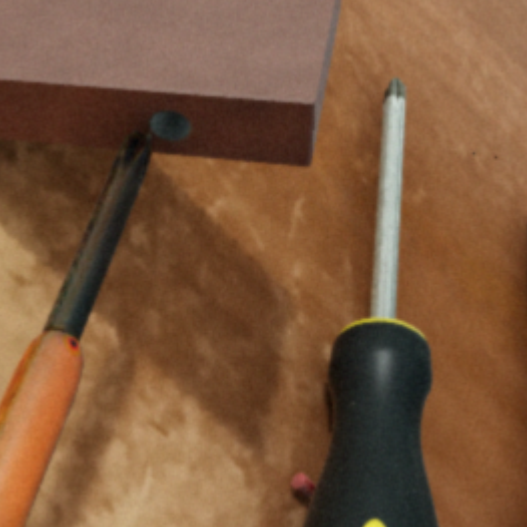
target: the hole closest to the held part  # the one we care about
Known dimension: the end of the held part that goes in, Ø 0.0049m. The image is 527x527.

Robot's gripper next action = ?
Swing the held part's rear end 4.9° right, pivoting on its leading end. Shift the held part 3.2 mm right and 2.4 mm toward the camera. Then slide it straight in.
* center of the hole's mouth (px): (170, 126)
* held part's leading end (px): (142, 136)
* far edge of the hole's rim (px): (166, 139)
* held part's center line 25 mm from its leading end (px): (87, 268)
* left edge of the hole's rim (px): (150, 120)
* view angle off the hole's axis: 45.6°
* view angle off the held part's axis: 46.7°
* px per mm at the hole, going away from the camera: 5.1
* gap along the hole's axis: 1.0 mm
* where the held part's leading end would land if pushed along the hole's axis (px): (144, 131)
